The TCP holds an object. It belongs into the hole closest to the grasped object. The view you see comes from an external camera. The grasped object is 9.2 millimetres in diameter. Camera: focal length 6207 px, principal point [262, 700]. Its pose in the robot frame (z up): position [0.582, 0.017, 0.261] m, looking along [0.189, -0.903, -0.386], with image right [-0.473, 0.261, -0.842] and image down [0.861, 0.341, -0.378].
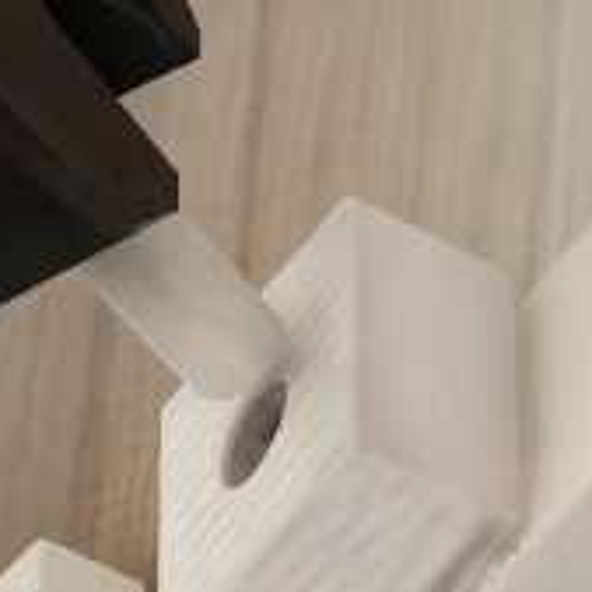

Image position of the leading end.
[241, 357]
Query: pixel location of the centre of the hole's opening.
[250, 431]
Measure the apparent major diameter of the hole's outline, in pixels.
120 px
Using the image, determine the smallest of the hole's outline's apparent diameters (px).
44 px
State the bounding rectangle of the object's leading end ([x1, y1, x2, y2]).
[194, 310, 287, 403]
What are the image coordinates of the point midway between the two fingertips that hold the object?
[61, 170]
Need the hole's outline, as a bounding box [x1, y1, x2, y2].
[218, 376, 283, 486]
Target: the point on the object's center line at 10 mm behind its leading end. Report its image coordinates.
[167, 282]
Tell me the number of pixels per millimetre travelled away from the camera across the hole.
4.6
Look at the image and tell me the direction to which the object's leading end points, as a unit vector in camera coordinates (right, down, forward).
[0.58, 0.56, 0.59]
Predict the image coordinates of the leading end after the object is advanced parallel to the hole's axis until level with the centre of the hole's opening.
[277, 374]
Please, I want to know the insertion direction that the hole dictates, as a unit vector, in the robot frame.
[0.00, 0.00, -1.00]
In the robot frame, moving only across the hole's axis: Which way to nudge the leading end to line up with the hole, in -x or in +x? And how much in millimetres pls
+x, 5.0 mm
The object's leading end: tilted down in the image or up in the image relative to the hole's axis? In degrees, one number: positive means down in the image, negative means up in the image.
16.5
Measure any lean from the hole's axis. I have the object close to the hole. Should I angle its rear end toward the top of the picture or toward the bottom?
Bottom
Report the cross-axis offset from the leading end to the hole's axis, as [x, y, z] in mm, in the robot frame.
[5.0, 0.9, 0.0]
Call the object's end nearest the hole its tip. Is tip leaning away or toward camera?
away
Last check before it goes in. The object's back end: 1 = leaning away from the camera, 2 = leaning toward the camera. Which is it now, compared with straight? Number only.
2
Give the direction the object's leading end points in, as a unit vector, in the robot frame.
[0.32, -0.19, -0.93]
